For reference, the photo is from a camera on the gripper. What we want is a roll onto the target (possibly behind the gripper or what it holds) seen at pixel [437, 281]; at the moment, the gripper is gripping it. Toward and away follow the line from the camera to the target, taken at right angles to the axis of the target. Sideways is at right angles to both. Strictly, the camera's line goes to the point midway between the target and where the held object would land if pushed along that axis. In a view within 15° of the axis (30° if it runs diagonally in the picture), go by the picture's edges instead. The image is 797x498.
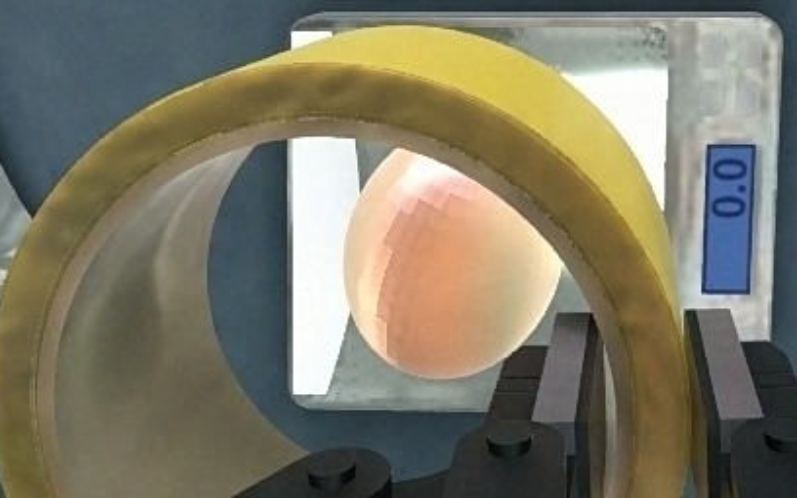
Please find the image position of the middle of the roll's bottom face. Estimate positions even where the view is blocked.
(411, 286)
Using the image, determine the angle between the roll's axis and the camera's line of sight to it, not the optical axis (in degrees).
24°
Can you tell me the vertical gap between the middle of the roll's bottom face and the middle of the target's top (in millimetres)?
12.0 mm
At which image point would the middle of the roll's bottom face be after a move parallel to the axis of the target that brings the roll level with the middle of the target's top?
(423, 266)
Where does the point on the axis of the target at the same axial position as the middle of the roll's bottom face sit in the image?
(426, 302)
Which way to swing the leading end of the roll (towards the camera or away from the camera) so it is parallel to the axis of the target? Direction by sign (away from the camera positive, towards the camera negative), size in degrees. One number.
1
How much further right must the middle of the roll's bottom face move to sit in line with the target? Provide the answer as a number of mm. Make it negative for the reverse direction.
4.1
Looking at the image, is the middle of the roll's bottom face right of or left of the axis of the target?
Left
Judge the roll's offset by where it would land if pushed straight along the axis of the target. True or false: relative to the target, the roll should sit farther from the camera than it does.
True
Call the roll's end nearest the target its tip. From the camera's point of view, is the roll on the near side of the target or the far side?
The near side.
